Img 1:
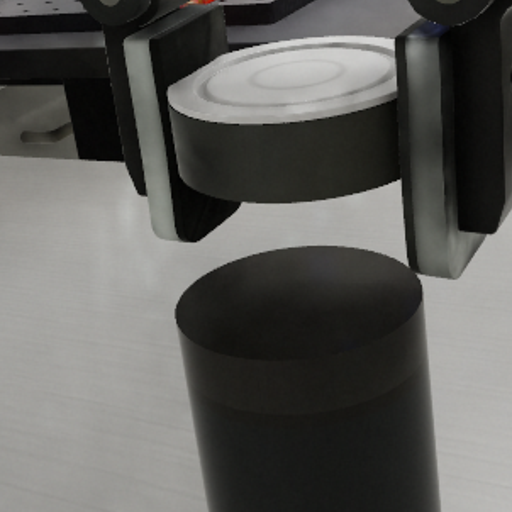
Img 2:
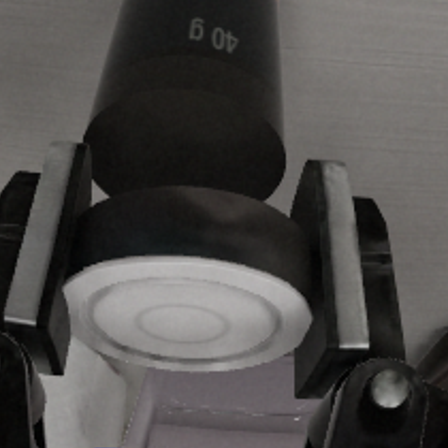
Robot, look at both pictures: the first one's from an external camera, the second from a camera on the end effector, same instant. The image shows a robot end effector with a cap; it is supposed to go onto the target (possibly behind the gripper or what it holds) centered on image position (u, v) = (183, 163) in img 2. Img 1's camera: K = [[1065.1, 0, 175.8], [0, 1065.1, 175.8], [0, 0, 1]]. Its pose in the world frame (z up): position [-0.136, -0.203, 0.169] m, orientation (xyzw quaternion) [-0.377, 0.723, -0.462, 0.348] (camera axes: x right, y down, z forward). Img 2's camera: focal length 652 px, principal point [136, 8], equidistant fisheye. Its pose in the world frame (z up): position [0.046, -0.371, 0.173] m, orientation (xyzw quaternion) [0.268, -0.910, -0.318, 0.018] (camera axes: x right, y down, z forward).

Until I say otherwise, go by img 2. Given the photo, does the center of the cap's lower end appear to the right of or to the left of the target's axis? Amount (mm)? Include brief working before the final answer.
Leading end at [188, 258], target at [183, 163]
Gap along the axis ≈ 24.0 mm
Pushed straight on, it lands at [199, 152]
Its miss has a component of 15.0 px to the right
Scale that way ≈ 5.15 px/mm
Offset = 15.0 / 5.15 = 2.9 mm
Answer: 2.9 mm right
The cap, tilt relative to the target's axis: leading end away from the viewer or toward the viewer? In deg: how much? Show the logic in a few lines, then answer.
Leading end at [188, 258]
10 mm back along its center line: [183, 310]
If it were straight, that would be at [182, 309]
The difference has a component of 0.5 px away from the viewer
At about 2.81 px/mm, that's 0.5 / 2.81 = 0.2 mm
Its back end leans asin(0.2 / 10) = 1° that way, so its leading end points toward the viewer
Answer: 1 deg toward
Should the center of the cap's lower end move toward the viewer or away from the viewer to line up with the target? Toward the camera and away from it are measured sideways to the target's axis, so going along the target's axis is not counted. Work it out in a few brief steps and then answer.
Img 2: leading end at [188, 258], target at [183, 163]
Img 1: leading end at [306, 151], target at [296, 296]
Let g be the gap along the axis, d the offset away from img 2's camera, and s the offset to the right in img 2
s ≈ 2.9 mm
In img 2 it looks 15.9 mm out along the axis: 0.76 g + 0.64 d - 0.01 s = 15.9
In img 1 it looks 22.4 mm out along the axis: 0.89 g - 0.39 d - 0.22 s = 22.4
Solving: g = 24.2 mm, d = -3.8 mm
Answer: away
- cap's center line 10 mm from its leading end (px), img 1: [299, 90]
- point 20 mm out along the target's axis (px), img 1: [281, 183]
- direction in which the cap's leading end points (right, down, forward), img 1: [0.15, 0.92, 0.35]
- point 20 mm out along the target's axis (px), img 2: [172, 248]
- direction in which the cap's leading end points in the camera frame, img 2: [0.12, -0.60, 0.79]
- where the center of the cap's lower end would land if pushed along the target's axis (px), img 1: [322, 288]
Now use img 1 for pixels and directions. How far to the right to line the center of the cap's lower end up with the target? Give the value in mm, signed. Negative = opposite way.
-4.4
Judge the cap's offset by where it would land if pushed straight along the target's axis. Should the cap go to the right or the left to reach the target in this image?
The left
